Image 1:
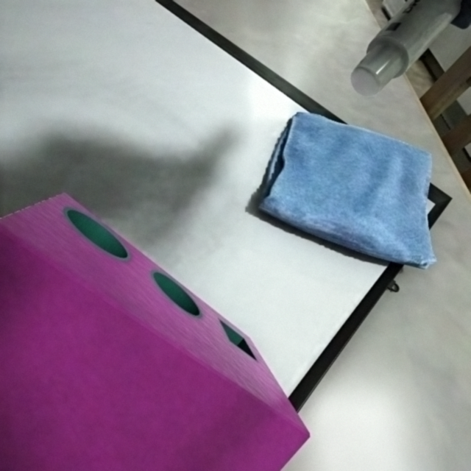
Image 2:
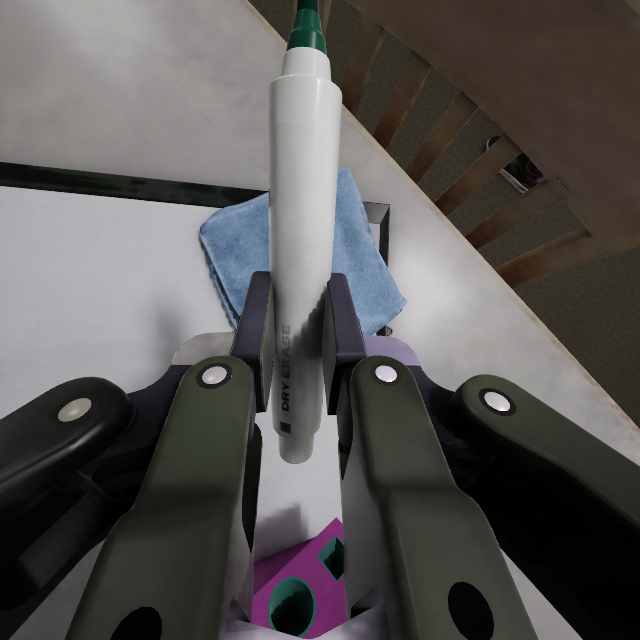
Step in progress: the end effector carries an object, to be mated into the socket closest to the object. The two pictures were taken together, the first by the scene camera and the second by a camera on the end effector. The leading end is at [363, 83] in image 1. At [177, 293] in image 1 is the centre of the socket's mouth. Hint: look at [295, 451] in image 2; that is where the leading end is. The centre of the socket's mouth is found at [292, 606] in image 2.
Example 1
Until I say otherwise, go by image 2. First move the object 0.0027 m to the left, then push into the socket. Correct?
No. That move goes the wrong way. Shift the object 0.0027 m to the right. Then slide it straight in.

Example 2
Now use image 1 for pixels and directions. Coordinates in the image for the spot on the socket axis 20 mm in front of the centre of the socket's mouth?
[213, 253]

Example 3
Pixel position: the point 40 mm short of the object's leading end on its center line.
[427, 13]

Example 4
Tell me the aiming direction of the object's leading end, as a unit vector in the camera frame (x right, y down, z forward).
[-0.67, 0.74, -0.07]

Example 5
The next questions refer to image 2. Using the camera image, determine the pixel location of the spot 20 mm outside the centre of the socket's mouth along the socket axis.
[293, 583]

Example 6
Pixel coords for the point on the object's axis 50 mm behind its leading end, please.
[299, 332]

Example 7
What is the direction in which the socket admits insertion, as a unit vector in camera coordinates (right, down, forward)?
[-0.07, 0.94, 0.35]

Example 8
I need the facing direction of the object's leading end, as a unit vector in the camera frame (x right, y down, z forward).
[-0.05, 0.94, 0.33]

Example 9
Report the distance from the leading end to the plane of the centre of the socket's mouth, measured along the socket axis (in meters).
0.1077 m

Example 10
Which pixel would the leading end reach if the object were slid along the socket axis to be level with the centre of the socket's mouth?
[286, 607]

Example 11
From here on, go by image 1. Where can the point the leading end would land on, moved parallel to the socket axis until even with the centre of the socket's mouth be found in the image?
[171, 288]

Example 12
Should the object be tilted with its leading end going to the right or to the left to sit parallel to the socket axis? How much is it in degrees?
left, 1 degree
